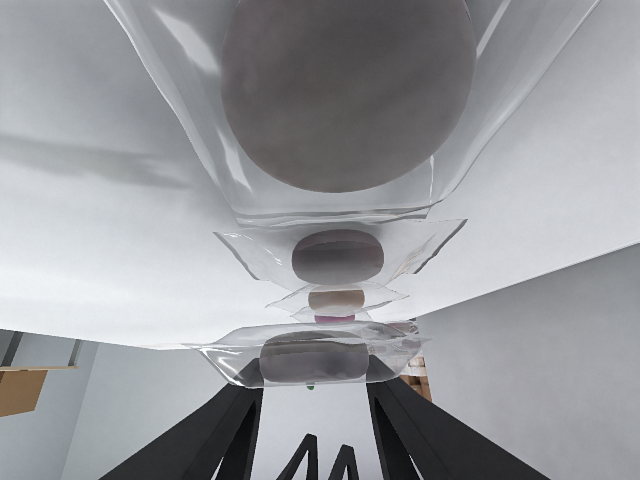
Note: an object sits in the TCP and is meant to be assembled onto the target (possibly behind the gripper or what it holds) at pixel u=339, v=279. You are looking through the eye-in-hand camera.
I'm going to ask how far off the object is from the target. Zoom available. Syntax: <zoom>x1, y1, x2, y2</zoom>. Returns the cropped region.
<zoom>100, 120, 450, 470</zoom>
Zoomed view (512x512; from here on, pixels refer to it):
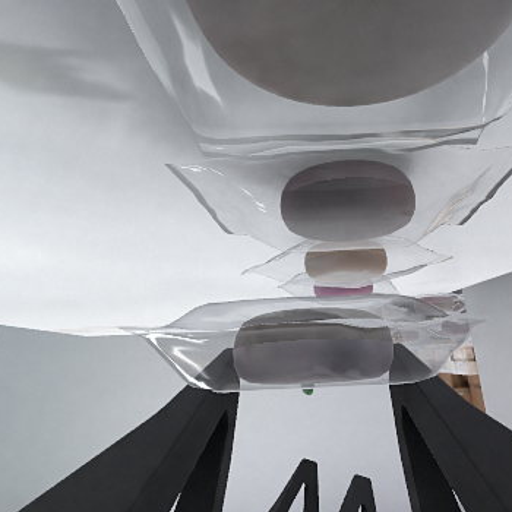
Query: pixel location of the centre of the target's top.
[350, 233]
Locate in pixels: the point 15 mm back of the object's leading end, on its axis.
[313, 373]
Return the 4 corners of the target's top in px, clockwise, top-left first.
[256, 209], [452, 199], [413, 249], [280, 256]
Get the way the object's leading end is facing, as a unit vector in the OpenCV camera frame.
[-0.04, -0.87, 0.48]
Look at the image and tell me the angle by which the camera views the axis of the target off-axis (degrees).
74 degrees
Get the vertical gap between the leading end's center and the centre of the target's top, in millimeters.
22.0 mm
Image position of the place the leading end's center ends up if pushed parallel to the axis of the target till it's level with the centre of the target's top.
[309, 235]
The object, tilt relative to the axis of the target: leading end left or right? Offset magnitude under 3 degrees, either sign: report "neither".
neither
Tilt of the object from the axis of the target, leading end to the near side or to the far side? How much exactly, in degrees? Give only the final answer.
Far side, 4 degrees
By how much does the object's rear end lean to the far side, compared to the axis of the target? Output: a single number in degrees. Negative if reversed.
-4
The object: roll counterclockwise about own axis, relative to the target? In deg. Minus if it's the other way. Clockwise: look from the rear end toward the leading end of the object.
-1
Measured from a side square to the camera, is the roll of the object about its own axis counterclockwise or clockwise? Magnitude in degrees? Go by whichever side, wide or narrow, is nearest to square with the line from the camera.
Counterclockwise, 2 degrees
